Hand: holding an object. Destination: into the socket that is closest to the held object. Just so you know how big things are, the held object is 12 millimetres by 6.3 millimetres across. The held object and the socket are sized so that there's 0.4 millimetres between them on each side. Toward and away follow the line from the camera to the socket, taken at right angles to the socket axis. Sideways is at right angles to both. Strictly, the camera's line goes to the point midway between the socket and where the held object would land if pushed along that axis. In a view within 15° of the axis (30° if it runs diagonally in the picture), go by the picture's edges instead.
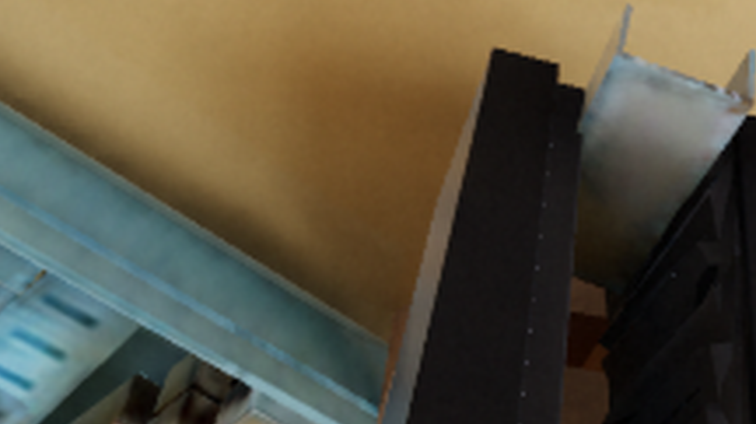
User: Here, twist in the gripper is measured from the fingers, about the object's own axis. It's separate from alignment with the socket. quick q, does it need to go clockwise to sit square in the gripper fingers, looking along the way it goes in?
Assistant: no
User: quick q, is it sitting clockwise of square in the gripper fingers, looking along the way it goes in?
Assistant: yes
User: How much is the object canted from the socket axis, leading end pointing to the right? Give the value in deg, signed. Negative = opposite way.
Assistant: -0.9
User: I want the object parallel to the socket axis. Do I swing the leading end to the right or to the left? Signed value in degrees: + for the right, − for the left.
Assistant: 0.9
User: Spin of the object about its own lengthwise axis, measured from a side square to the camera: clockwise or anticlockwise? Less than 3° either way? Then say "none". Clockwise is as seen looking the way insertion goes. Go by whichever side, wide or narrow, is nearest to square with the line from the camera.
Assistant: Anticlockwise
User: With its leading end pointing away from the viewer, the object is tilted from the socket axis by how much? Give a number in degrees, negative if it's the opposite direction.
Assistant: 0.1
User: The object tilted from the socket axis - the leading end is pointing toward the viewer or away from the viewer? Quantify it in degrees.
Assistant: 0.1° away
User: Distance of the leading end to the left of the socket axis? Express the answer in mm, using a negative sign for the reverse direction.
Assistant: 4.3
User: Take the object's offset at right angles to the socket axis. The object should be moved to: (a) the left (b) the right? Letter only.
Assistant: b
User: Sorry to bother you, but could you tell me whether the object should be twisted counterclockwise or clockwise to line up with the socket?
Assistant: Counterclockwise
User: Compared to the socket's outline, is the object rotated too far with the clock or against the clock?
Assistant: with
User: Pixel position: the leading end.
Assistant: [572, 250]
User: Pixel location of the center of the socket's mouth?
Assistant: [565, 337]
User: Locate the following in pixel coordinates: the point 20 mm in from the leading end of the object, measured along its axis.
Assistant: [635, 143]
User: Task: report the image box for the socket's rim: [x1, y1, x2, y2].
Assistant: [513, 301, 615, 374]
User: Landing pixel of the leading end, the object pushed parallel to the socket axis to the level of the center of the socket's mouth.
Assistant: [530, 328]
